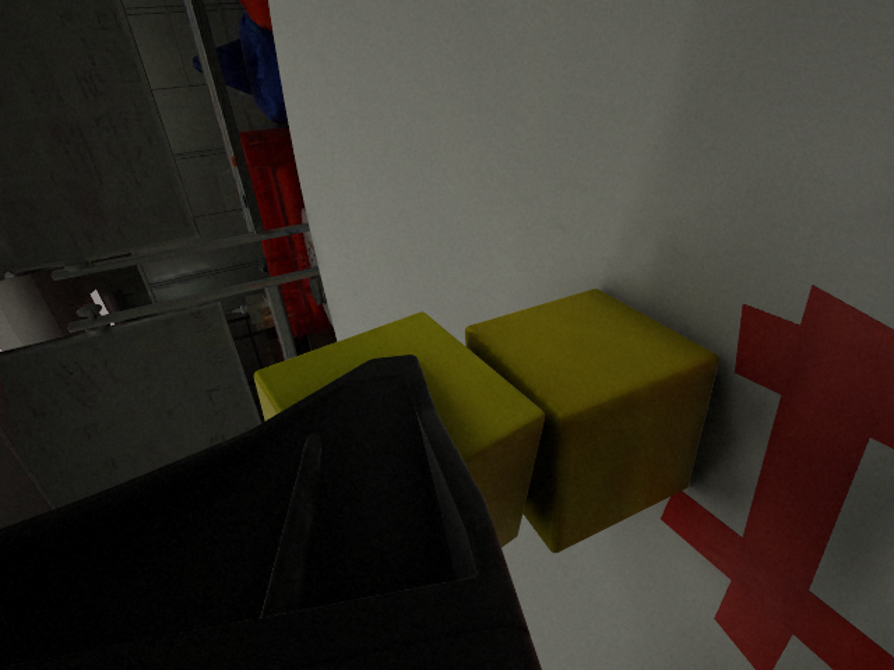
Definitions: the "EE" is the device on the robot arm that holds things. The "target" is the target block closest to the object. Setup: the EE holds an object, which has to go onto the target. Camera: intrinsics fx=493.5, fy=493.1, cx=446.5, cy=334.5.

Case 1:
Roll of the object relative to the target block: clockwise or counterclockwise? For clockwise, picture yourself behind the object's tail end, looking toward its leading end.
Clockwise

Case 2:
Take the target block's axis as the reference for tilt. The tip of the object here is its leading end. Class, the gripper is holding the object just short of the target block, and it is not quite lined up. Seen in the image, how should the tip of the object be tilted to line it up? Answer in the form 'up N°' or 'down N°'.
down 7°

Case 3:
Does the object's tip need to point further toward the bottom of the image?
Yes

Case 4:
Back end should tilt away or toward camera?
away

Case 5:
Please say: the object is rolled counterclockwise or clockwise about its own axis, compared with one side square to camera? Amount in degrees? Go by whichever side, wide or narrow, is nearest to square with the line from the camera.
Counterclockwise, 35 degrees

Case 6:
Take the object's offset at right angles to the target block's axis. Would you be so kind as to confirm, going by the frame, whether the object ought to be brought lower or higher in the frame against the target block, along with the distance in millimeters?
Lower, 7 mm
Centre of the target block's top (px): (505, 435)
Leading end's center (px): (471, 421)
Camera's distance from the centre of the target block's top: 14.5 cm
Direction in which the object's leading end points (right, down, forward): [0.80, -0.32, 0.50]
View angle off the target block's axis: 68 degrees
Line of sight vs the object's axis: 62 degrees
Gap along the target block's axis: 8 mm
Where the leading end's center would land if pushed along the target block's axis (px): (496, 412)
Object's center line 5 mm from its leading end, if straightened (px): (455, 427)
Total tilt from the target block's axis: 12 degrees
